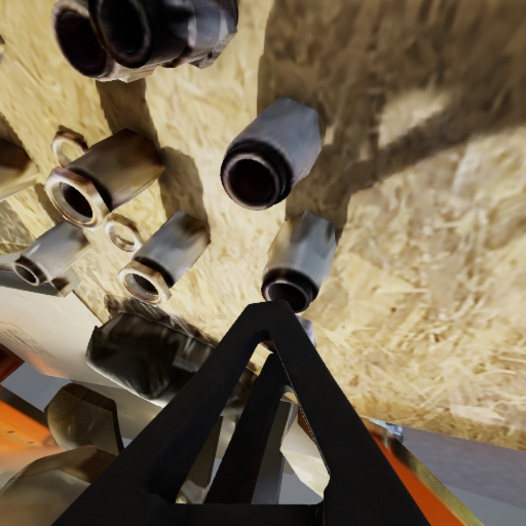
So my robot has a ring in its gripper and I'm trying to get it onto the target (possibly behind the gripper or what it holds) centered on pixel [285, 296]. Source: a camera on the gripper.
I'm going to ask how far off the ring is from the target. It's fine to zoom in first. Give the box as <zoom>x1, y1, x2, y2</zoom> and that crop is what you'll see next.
<zoom>220, 240, 340, 360</zoom>
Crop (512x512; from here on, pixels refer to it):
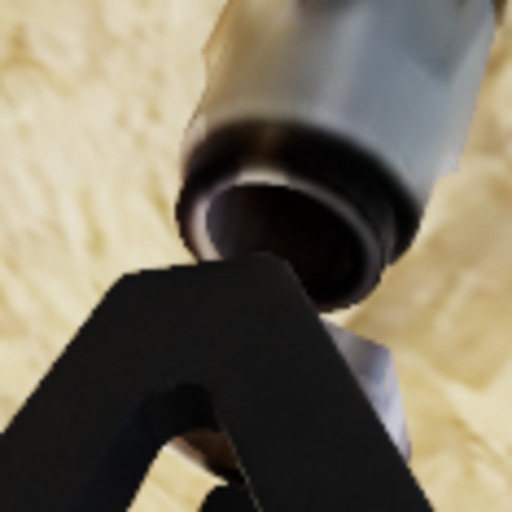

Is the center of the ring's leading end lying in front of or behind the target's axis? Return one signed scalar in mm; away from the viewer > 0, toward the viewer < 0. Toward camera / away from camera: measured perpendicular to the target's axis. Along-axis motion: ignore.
2.4

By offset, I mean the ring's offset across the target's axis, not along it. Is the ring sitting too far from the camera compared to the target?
Yes

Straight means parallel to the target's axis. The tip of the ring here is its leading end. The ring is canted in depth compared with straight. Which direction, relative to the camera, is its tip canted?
Toward the camera

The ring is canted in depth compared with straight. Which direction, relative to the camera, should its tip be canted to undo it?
Away from the camera
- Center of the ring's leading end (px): x=264, y=381
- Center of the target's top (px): x=277, y=239
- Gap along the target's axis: 14.1 mm
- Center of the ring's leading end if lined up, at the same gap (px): x=232, y=351
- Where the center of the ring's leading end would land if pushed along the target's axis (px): x=306, y=267
